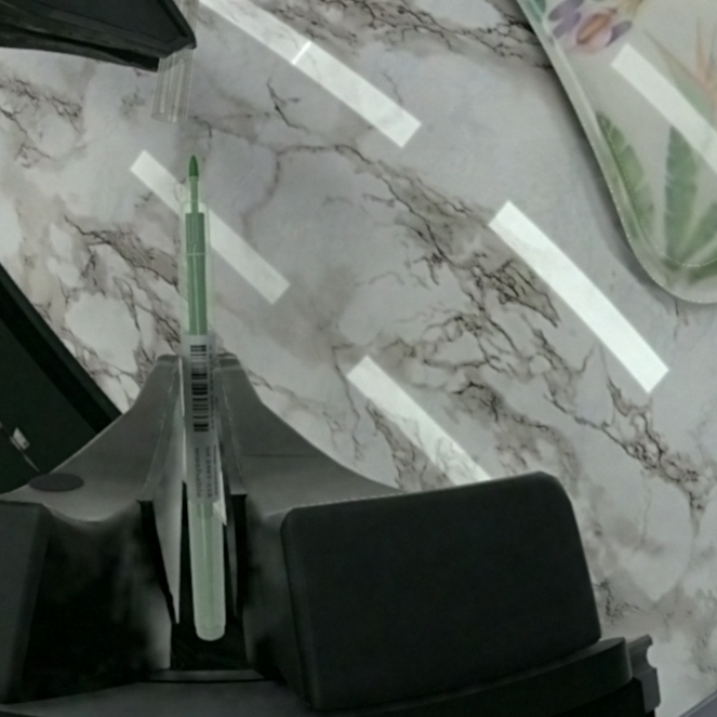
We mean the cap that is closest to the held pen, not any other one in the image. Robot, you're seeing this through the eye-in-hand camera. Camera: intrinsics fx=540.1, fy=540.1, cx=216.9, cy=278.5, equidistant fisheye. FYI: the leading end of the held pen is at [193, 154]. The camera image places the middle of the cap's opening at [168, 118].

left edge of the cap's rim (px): [154, 116]
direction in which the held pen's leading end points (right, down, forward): [-0.03, -1.00, -0.06]
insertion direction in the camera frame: [0.10, -0.99, 0.00]
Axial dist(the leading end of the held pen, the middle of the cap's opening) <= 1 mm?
no
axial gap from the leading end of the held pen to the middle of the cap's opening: 0.012 m
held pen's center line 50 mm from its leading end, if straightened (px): [173, 339]
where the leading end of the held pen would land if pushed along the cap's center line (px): [198, 111]
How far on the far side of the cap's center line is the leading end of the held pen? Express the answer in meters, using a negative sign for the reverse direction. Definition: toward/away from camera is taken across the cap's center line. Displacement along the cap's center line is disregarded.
-0.010
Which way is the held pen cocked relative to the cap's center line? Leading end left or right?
left
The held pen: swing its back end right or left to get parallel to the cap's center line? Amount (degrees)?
left, 8°
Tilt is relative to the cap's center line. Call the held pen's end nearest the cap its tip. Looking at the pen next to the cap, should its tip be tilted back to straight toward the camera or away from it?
Its tip should be tilted back away from the camera.
